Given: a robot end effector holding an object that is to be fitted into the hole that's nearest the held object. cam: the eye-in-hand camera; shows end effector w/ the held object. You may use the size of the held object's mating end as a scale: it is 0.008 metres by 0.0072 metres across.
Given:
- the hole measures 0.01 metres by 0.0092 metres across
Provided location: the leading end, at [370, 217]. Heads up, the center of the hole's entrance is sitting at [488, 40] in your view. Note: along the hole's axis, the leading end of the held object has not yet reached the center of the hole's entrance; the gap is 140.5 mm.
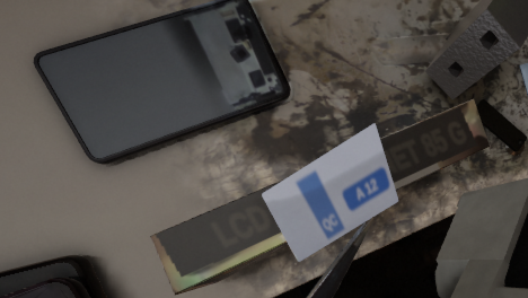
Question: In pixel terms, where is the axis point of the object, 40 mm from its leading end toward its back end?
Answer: [328, 283]
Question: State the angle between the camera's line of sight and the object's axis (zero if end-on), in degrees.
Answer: 71°
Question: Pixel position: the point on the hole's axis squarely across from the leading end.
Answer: [373, 213]
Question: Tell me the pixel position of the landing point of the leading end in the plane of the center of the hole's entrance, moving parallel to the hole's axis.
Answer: [483, 48]
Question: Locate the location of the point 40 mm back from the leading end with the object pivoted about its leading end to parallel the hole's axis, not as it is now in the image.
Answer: [327, 282]
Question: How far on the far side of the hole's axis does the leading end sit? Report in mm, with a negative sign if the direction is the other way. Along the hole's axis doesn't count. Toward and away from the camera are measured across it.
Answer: 6.2
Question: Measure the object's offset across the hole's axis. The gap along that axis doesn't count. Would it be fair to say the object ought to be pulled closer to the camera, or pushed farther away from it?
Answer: pulled
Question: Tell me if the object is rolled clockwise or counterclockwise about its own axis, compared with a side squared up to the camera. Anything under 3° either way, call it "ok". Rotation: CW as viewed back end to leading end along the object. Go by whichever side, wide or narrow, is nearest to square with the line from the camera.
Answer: clockwise
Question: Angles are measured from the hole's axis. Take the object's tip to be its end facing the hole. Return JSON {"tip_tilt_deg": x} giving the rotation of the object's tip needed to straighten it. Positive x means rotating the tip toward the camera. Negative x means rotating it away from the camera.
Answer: {"tip_tilt_deg": -4}
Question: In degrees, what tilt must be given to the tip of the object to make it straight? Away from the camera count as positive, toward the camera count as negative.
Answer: +4°
